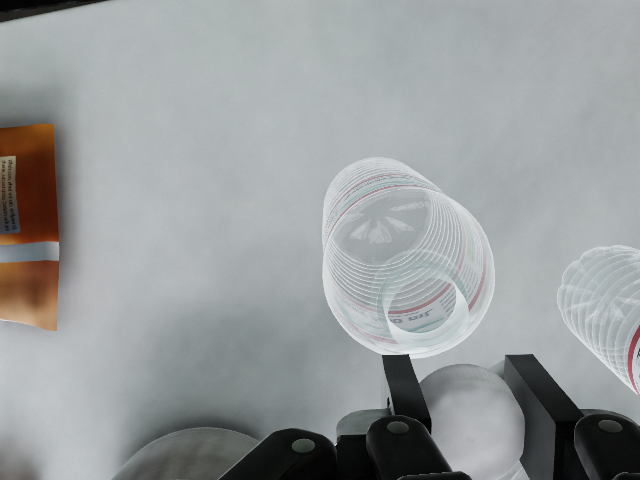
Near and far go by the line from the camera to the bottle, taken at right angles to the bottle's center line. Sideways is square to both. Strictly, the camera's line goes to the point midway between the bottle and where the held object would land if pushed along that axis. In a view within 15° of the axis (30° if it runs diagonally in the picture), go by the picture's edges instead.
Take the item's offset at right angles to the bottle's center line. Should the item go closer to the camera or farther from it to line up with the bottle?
Closer
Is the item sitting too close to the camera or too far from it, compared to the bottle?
Too far
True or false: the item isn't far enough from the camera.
False
